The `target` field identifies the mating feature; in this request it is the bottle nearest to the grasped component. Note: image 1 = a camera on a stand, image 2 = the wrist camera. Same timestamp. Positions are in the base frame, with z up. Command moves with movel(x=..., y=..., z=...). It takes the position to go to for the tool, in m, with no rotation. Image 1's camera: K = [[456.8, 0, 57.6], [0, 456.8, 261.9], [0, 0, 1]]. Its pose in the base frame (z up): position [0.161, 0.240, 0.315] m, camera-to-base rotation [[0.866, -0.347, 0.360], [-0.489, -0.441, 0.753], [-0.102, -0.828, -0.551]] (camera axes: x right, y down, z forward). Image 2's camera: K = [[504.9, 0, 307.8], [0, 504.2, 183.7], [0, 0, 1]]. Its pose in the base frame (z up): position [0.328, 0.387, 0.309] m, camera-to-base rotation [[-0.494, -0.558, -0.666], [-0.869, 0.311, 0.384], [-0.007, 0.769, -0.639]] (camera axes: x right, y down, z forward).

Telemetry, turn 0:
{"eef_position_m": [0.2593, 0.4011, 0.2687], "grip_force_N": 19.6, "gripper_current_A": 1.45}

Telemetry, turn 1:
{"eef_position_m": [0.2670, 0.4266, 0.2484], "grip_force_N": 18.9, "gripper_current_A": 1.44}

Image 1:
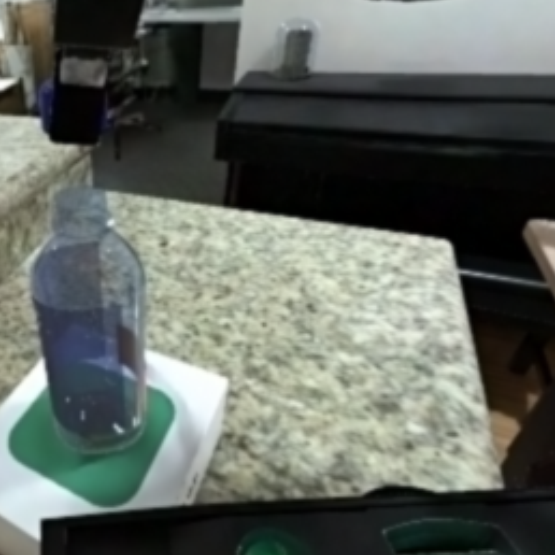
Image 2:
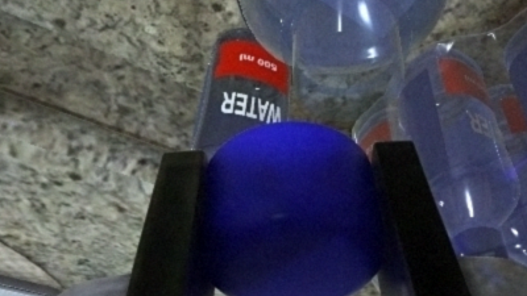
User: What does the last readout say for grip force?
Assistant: 18.9 N
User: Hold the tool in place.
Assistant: movel(x=0.2670, y=0.4266, z=0.2484)
